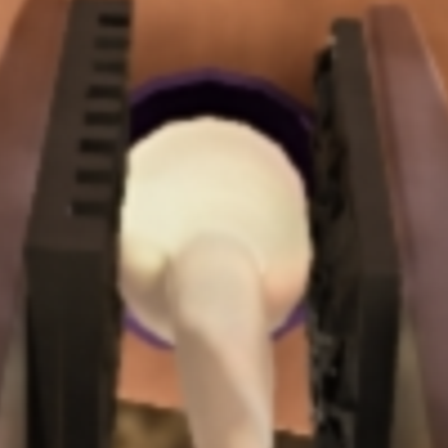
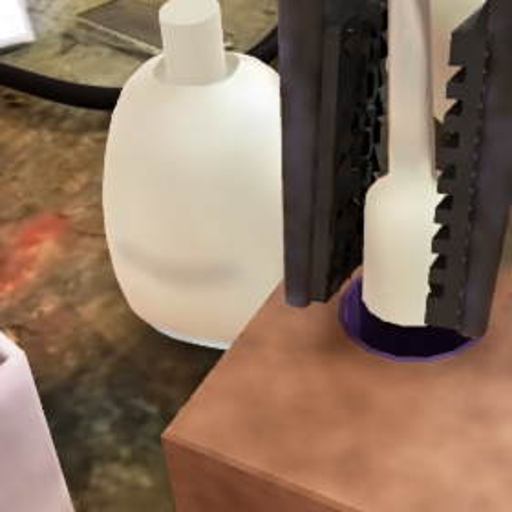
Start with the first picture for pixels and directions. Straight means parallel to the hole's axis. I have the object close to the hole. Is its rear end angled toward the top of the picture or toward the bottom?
Bottom
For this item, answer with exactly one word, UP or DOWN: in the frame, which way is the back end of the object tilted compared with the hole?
DOWN
